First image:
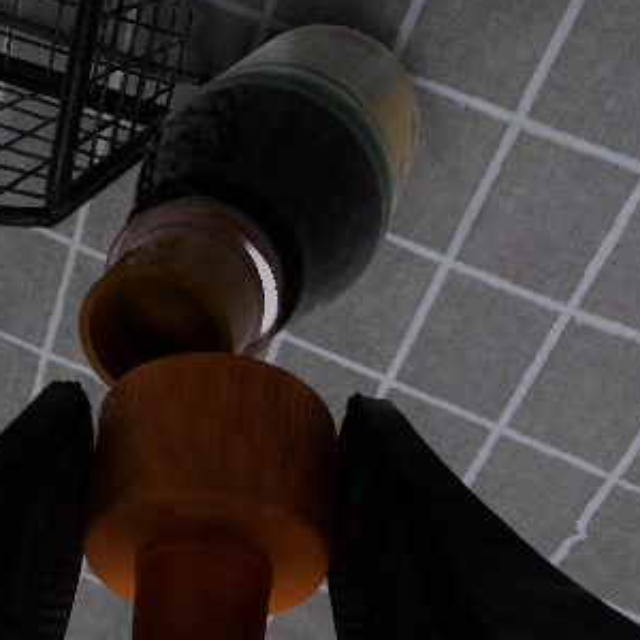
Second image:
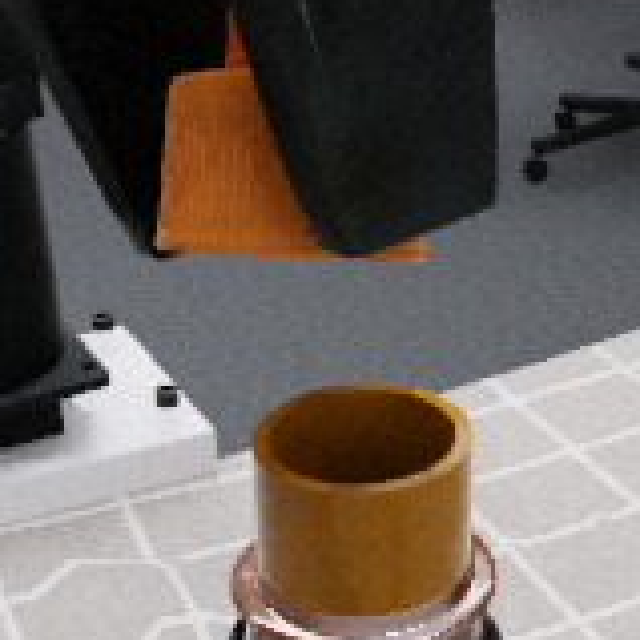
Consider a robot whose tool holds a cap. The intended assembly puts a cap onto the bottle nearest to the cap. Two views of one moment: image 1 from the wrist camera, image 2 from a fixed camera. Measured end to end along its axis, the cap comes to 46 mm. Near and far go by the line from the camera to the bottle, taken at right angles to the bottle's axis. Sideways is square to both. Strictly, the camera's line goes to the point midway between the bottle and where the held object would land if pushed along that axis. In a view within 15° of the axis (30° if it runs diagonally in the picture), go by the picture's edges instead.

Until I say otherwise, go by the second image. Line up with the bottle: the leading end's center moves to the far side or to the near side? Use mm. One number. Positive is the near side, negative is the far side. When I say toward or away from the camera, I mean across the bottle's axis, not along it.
+13
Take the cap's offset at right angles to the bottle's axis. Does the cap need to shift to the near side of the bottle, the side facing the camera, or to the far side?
near
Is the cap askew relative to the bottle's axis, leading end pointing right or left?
Left
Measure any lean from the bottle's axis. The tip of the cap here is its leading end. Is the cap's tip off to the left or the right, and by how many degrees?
The left, 6°
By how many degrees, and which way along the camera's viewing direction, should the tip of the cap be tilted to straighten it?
20° away from the camera
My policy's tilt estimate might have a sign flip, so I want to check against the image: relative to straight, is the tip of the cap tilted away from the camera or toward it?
The tip is tilted toward the camera.
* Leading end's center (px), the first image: (216, 431)
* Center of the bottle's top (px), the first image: (154, 340)
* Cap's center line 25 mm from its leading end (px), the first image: (199, 605)
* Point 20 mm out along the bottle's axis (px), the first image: (102, 407)
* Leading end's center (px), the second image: (290, 254)
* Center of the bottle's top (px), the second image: (361, 435)
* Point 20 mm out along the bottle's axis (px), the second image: (355, 266)
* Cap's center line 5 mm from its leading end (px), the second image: (292, 210)
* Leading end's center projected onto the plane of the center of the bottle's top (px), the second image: (298, 384)
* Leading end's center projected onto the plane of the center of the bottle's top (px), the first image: (247, 372)
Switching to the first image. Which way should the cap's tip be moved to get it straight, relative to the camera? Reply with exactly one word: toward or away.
away
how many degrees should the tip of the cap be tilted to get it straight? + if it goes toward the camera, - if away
-11°
